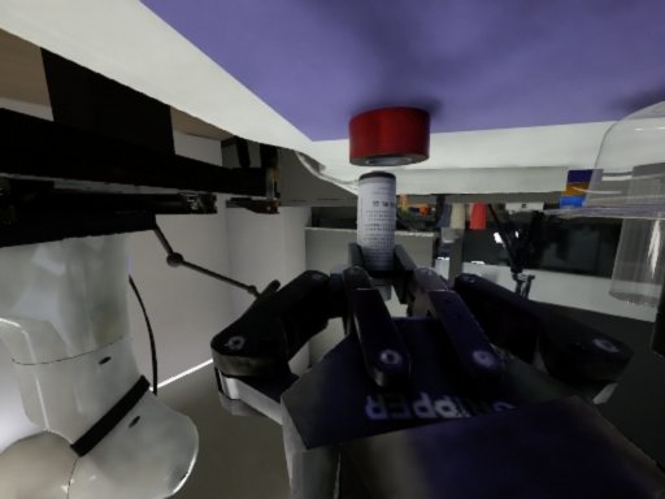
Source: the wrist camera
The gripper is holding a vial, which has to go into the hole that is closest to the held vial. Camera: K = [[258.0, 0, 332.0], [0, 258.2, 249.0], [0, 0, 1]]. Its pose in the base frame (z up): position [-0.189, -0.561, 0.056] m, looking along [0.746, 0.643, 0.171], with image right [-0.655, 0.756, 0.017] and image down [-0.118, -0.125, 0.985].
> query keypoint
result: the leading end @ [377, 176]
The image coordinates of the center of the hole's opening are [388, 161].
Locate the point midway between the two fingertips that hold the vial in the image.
[373, 257]
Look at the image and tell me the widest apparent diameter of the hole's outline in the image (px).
41 px
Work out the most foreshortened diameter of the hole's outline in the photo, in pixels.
6 px
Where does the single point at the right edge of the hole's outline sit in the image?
[409, 160]
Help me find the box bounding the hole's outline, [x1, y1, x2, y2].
[367, 157, 409, 164]
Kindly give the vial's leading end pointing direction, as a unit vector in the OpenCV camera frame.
[0.02, -1.00, -0.01]
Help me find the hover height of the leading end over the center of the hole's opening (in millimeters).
10.5 mm
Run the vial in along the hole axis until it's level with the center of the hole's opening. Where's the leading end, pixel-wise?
[377, 159]
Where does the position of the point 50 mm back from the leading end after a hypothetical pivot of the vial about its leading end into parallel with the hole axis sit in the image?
[376, 253]
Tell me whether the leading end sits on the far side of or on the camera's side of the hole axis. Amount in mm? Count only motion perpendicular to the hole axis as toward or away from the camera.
Can't tell exactly from this view: somewhere between 18.0 mm to the camera's side and 5.0 mm to the far side. I'd look again from closer, or from another side.
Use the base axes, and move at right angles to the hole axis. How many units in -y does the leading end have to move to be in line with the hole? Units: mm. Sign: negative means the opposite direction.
-13.1
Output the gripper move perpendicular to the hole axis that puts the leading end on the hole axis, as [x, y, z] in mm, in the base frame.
[1.6, 13.1, 0.0]
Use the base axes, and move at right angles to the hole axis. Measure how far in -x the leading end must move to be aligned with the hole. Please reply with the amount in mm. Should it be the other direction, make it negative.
-1.6
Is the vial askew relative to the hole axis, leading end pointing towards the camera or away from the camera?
Away
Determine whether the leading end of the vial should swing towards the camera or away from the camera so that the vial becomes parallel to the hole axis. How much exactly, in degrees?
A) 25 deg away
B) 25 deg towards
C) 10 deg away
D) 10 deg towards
D
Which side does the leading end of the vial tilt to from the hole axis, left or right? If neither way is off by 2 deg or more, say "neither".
neither
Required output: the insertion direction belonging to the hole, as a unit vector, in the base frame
[0.00, 0.00, -1.00]
